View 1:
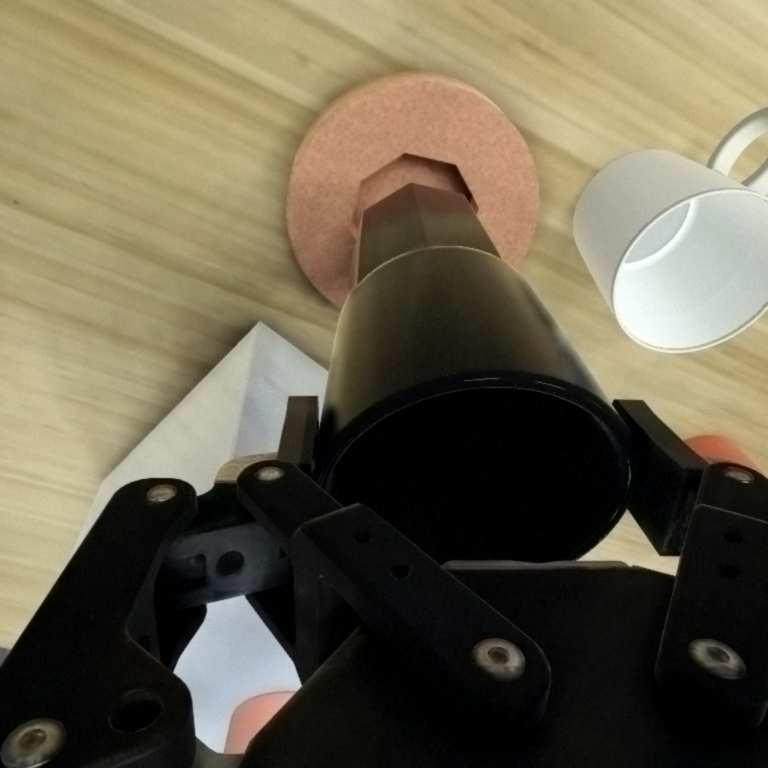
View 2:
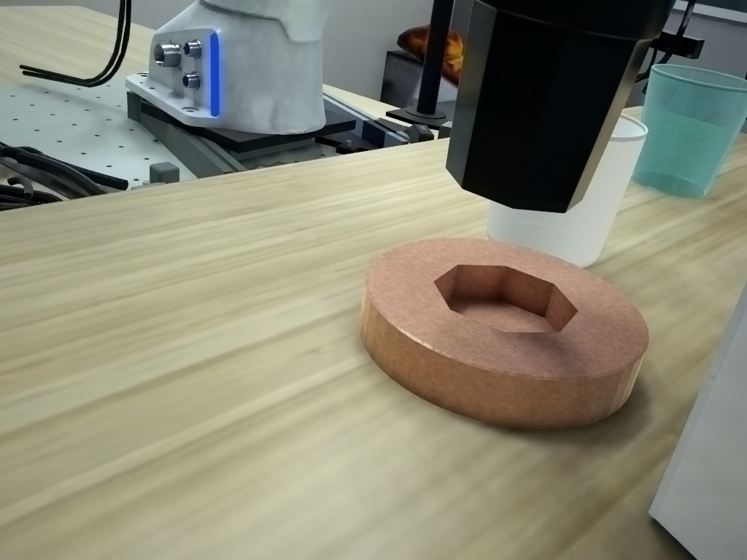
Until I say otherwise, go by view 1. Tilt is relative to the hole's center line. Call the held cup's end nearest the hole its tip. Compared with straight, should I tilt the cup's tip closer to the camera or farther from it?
Farther from the camera.

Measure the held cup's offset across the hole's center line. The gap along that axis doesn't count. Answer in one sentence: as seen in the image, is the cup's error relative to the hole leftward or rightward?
Its error is leftward.

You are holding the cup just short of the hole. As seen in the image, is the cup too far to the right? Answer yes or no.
No

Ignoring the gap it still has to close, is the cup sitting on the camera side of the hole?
Yes

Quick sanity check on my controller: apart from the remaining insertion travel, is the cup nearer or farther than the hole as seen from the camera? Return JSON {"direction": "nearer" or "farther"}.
{"direction": "nearer"}
